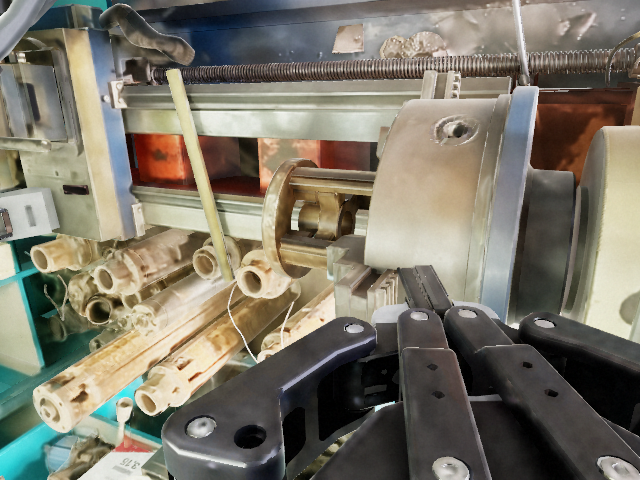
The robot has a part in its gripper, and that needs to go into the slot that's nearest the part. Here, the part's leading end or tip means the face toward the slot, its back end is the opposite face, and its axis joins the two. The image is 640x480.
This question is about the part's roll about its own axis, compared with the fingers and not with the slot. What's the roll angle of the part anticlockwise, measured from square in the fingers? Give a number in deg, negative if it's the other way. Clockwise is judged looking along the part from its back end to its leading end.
0
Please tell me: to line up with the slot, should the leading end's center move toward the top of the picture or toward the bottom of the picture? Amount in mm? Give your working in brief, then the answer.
Leading end at [6, 221], slot at [6, 219]
Gap along the axis ≈ 10.7 mm
Pushed straight in, it lands at [6, 220]
Its miss has a component of 0.2 px toward the bottom of the picture
Scale that way ≈ 0.56 px/mm
Offset = 0.2 / 0.56 = 0.4 mm
Final answer: Up, 0.4 mm
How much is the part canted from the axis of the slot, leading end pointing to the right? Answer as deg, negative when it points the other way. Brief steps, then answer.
Leading end at [6, 221]
10 mm back along its center line: [7, 222]
If it were straight, that would be at [6, 222]
The difference has a component of 0.4 px to the right
At about 0.7 px/mm, that's 0.4 / 0.7 = 0.6 mm
Its back end leans asin(0.6 / 10) = 3° that way, so its leading end points to the left
Final answer: -3
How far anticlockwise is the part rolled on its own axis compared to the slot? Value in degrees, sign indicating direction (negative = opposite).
0
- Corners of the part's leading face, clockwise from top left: [0, 211], [6, 210], [12, 231], [6, 232]
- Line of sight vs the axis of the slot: 11 degrees
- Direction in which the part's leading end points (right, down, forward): [-0.58, -0.20, 0.79]
